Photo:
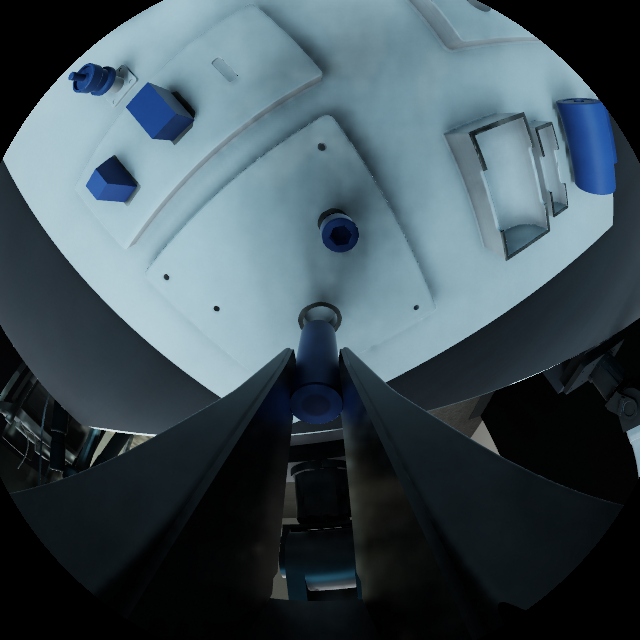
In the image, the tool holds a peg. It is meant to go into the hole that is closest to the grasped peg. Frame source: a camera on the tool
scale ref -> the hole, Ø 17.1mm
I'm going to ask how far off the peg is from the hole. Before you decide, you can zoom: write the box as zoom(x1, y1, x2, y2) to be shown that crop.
zoom(250, 280, 430, 460)
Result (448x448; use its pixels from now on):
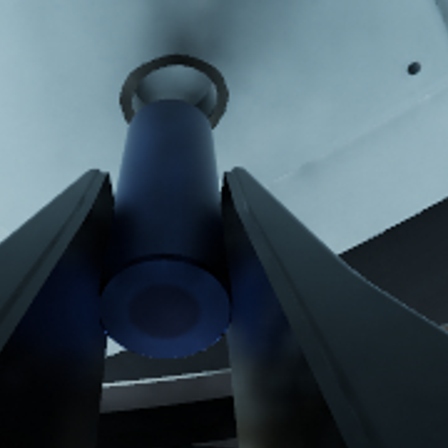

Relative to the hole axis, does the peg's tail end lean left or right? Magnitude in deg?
3° left

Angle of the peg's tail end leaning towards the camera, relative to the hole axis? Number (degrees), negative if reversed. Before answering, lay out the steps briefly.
Leading end at [169, 138]
30 mm back along its center line: [167, 223]
If it were straight, that would be at [184, 265]
The difference has a component of 36.6 px towards the camera
At about 4.42 px/mm, that's 36.6 / 4.42 = 8.3 mm
Its tail end leans asin(8.3 / 30) = 16° that way, so its leading end points away from the camera
Final answer: 16

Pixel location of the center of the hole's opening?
[175, 101]

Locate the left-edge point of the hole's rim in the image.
[132, 106]

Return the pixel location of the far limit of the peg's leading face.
[174, 176]

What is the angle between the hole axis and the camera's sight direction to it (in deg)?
36

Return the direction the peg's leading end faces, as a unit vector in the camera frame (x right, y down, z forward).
[0.00, -0.34, 0.94]

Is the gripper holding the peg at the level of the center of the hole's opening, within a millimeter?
No

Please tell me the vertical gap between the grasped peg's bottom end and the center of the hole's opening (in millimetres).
11.9

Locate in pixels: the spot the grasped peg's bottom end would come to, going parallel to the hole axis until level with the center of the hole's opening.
[165, 101]
